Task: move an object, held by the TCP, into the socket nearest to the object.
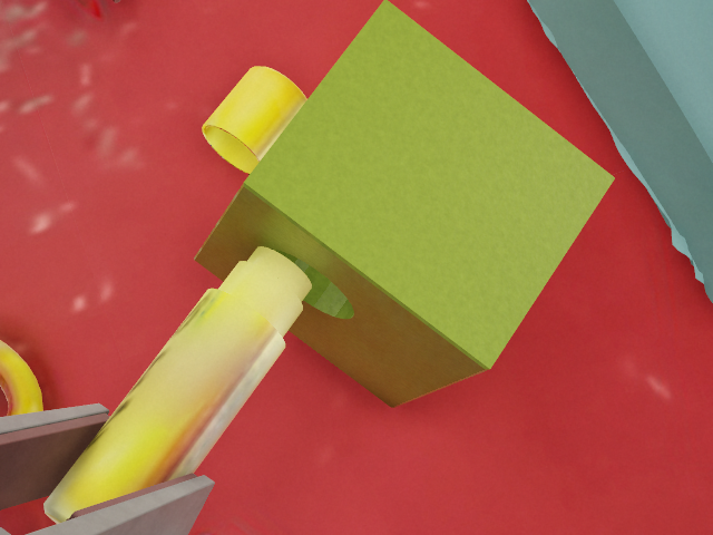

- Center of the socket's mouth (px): [307, 284]
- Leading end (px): [283, 268]
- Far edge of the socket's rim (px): [298, 296]
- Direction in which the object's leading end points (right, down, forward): [0.56, -0.77, 0.33]
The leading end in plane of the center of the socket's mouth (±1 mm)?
Yes
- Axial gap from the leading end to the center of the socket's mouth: 0.4 mm
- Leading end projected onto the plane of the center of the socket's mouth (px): [284, 267]
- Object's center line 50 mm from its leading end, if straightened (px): [166, 428]
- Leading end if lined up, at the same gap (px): [306, 285]
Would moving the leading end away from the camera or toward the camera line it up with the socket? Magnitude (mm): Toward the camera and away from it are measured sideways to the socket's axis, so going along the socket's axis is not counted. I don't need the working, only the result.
Away, 0.4 mm
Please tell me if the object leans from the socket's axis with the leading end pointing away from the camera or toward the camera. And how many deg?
0°
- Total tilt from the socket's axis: 0°
